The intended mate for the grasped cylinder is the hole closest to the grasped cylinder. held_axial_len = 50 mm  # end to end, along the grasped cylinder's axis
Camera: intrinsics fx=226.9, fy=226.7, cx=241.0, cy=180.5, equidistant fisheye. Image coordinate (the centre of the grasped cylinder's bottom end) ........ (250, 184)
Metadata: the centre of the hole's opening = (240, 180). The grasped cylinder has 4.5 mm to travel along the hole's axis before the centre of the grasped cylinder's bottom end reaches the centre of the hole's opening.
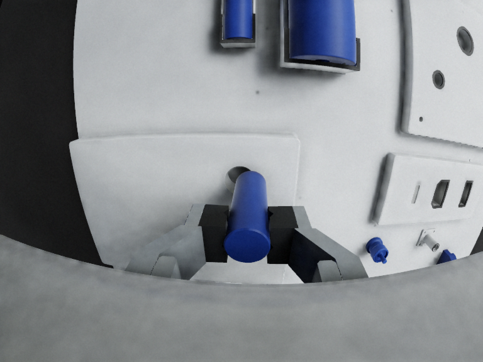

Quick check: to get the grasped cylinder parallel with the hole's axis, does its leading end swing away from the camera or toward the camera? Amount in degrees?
Away, 3°
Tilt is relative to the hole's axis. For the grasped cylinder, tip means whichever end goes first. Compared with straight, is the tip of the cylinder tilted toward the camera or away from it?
The tip is tilted 3° toward the camera.
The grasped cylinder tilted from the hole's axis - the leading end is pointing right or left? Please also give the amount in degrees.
0°
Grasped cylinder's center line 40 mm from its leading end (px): (248, 230)
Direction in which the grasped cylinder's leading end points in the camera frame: [0.06, -0.42, 0.90]
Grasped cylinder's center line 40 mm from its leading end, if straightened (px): (248, 225)
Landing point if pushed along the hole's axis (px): (251, 181)
